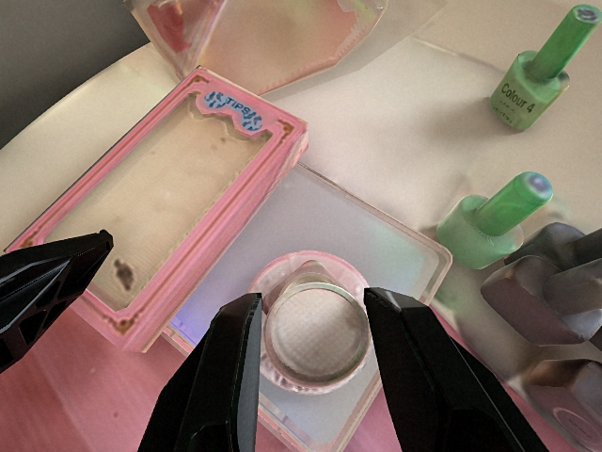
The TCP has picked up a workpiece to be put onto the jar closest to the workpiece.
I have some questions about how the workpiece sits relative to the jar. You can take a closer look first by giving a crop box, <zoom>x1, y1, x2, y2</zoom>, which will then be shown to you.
<zoom>220, 190, 480, 450</zoom>
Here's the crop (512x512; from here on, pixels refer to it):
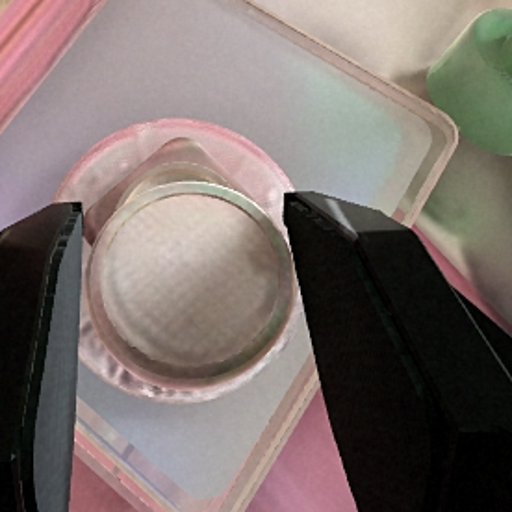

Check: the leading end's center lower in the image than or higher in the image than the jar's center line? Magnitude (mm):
Lower, 13.5 mm

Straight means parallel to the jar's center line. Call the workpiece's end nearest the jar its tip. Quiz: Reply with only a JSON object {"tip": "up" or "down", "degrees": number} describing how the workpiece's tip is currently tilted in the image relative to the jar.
{"tip": "down", "degrees": 11}

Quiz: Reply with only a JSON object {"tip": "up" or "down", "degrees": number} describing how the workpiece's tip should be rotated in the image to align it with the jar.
{"tip": "up", "degrees": 11}

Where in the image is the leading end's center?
(189, 286)

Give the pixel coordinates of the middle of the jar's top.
(177, 223)

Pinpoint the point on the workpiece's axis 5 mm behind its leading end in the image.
(190, 276)

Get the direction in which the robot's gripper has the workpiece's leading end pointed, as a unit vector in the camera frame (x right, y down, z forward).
[-0.02, 0.54, 0.84]

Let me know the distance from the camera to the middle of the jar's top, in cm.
13.4 cm

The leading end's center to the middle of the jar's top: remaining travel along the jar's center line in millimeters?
Can't tell exactly when looking along the axis: probably 14 to 29 mm. A look from the side would help.

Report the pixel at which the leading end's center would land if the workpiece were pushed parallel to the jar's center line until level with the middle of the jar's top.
(187, 296)
